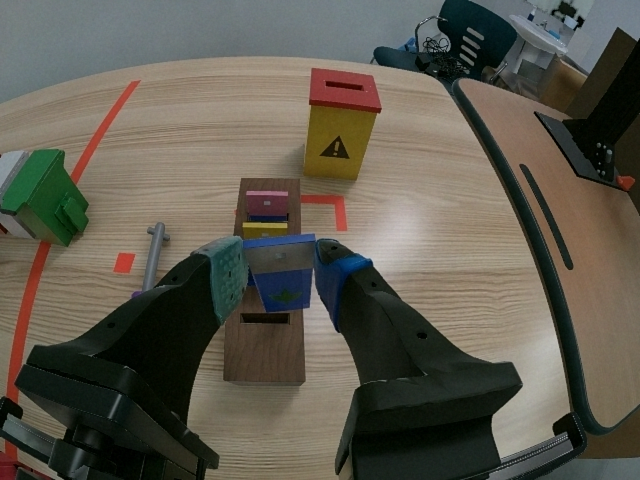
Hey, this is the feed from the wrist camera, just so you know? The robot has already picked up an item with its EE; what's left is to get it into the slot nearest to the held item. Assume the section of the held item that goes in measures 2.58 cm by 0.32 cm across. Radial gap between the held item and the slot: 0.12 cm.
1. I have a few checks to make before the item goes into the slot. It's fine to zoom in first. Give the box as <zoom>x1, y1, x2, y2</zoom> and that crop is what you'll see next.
<zoom>190, 190, 370, 370</zoom>
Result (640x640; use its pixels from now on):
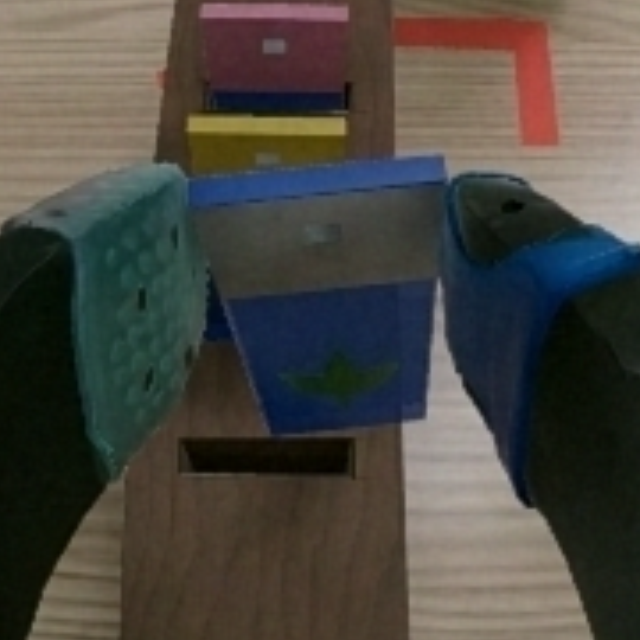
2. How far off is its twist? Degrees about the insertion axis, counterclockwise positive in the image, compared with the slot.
+6
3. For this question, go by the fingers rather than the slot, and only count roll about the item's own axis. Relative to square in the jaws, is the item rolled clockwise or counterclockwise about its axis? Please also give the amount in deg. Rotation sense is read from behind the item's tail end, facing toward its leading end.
7° counterclockwise
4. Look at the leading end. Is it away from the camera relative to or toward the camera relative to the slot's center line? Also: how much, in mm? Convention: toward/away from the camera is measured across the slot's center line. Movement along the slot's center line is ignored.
5 mm away
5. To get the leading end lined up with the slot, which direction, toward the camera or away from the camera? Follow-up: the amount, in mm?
5 mm toward
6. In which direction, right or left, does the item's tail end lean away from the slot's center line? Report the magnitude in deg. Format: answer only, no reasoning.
3° left
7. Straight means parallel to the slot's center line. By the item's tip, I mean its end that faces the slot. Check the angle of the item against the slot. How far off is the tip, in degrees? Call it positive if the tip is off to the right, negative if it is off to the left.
+3°
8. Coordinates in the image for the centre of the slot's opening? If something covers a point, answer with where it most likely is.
(264, 458)
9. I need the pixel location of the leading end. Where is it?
(346, 420)
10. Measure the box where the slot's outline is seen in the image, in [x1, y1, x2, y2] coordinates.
[176, 437, 352, 477]
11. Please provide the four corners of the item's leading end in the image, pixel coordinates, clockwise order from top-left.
(268, 418), (423, 402), (426, 420), (269, 437)
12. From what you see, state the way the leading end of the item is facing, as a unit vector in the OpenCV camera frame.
[-0.06, 0.52, 0.85]
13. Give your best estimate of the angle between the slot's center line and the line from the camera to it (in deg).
16
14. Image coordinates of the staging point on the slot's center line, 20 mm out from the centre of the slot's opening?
(256, 421)
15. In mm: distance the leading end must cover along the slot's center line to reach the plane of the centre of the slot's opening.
3 mm
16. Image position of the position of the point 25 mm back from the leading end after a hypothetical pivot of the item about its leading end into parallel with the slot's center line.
(349, 366)
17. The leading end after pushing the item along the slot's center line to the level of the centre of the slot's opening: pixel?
(346, 426)
